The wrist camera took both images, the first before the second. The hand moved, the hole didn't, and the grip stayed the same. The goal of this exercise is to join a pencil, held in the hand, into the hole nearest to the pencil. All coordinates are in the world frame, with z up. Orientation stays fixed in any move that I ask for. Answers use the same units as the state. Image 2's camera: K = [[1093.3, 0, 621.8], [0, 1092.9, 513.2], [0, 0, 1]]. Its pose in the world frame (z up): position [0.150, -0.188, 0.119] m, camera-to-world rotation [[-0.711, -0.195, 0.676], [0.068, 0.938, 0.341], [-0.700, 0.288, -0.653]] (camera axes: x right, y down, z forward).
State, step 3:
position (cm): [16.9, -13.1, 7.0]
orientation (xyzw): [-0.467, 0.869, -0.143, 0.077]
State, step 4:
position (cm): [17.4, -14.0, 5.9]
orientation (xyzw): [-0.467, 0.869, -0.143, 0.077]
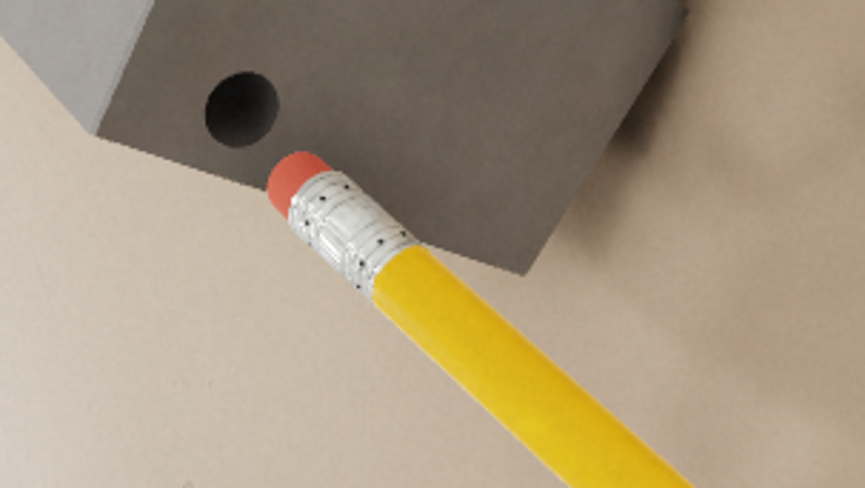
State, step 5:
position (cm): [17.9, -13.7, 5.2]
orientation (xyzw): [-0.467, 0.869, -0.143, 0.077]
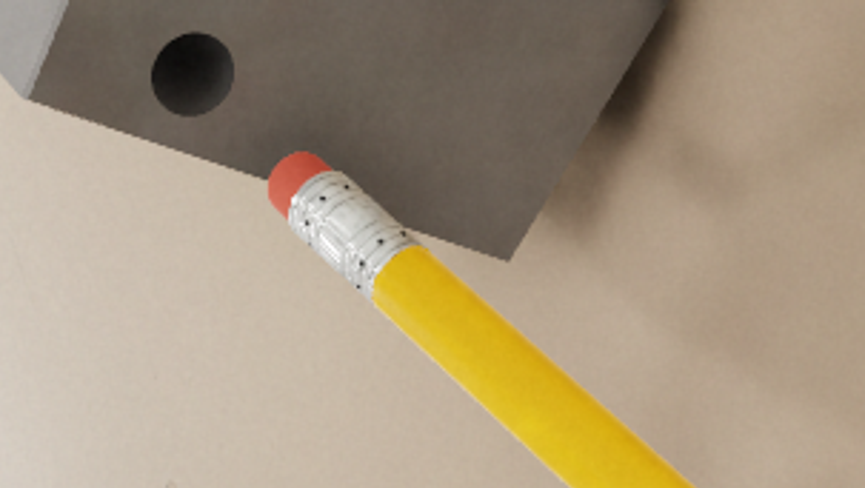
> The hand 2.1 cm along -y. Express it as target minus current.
[0.0, -2.1, 0.0]
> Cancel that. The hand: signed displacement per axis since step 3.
[1.0, -0.6, -1.8]
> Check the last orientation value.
[-0.467, 0.869, -0.143, 0.077]
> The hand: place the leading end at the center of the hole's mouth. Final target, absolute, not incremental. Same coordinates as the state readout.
[18.8, -14.7, 5.5]
